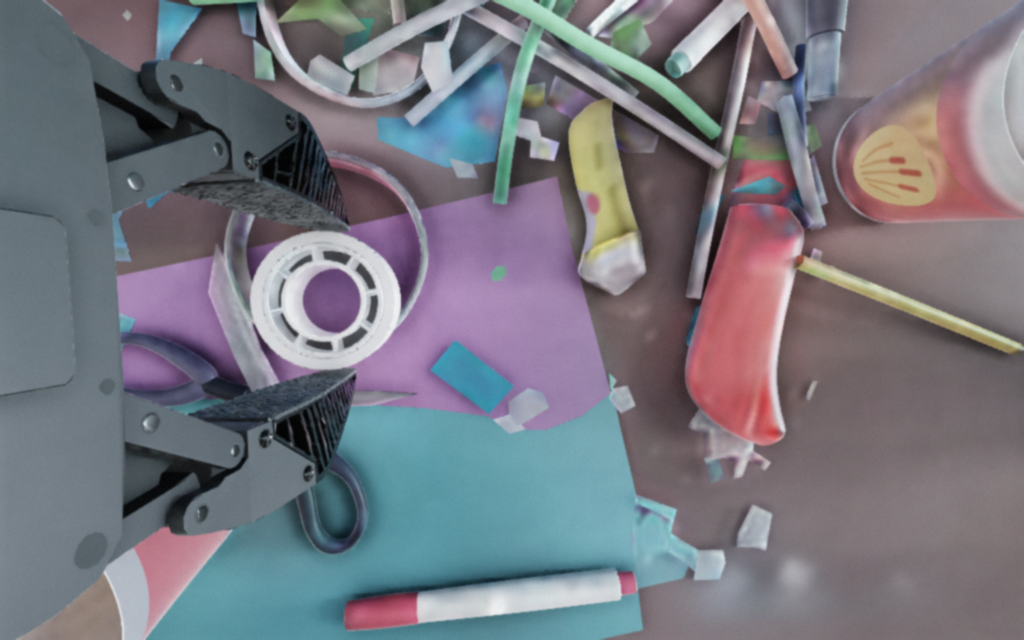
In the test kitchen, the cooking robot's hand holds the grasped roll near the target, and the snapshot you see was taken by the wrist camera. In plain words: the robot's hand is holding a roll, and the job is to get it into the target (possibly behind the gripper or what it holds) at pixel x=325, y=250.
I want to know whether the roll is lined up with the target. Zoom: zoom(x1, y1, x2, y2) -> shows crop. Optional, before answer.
zoom(130, 70, 640, 580)
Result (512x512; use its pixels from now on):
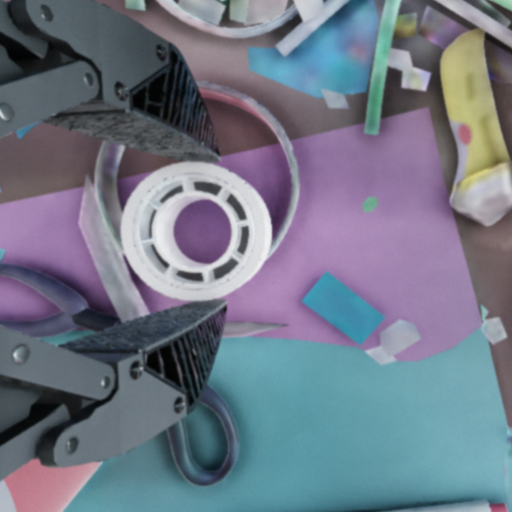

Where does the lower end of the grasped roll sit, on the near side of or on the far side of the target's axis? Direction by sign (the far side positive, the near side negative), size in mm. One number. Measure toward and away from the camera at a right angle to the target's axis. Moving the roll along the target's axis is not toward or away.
-10.3

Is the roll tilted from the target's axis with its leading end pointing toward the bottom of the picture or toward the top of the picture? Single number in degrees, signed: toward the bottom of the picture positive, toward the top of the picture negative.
1

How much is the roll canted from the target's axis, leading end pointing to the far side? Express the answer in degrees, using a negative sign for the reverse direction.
5

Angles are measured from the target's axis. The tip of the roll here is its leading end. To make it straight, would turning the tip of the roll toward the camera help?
Yes
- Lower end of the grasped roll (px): [207, 231]
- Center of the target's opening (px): [196, 181]
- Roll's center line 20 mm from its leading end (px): [195, 231]
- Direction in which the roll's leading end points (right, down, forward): [-0.13, -0.04, 0.99]
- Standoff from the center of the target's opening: 8.8 mm
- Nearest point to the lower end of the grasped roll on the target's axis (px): [188, 179]
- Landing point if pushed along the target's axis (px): [214, 231]
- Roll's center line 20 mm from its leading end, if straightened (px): [189, 231]
